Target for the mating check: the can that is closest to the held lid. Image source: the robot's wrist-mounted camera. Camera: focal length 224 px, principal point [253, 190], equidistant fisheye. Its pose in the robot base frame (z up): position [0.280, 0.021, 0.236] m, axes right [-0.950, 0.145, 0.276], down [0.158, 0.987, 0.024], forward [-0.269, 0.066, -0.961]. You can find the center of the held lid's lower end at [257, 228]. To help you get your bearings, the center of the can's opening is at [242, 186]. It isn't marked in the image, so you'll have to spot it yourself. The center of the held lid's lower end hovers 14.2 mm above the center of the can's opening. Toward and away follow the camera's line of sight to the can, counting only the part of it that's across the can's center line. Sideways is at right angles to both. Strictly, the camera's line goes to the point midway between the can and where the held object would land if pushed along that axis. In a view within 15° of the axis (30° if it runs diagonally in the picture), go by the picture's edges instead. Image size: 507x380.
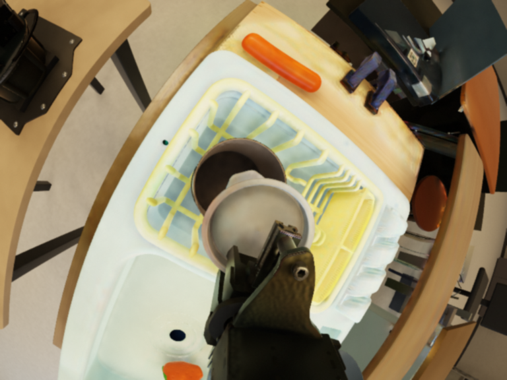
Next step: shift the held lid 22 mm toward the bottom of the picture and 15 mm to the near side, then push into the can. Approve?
No. That move goes the wrong way. Tilt the held lid's rear end 17 deg toward the top of the picture and 6 deg to the far side, pivoting on its leading end. Shift the held lid 22 mm toward the top of the picture and 15 mm to the near side. Then slide it straight in.

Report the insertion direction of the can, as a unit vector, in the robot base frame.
[0.00, 0.00, -1.00]

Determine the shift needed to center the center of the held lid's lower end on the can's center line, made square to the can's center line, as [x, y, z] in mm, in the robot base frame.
[2.4, -26.2, 0.0]

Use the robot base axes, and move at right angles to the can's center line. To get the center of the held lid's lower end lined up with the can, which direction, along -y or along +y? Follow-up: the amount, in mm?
26 mm -y

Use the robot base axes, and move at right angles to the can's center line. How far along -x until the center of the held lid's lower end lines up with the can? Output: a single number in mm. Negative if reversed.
-2
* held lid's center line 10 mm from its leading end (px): [259, 235]
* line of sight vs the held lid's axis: 25 deg
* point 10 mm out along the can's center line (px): [245, 186]
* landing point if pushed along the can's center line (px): [251, 224]
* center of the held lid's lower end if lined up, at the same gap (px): [247, 186]
